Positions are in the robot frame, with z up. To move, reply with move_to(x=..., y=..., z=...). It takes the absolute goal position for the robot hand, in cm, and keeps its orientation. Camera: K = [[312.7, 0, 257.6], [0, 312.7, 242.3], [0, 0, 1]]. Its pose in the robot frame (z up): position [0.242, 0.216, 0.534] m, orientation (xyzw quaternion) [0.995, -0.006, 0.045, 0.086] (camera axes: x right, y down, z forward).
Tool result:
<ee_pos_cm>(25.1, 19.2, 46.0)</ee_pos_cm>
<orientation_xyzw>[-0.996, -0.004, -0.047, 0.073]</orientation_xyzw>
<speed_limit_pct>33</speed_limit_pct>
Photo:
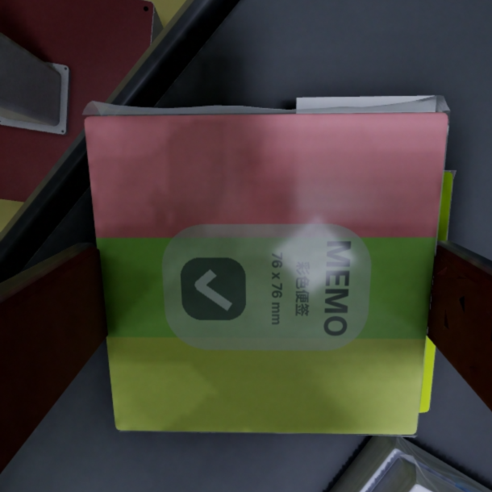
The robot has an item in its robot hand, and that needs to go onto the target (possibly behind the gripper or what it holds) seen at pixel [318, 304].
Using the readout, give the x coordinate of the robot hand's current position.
25.1 cm
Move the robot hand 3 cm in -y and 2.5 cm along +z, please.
move_to(x=25.1, y=16.2, z=48.5)
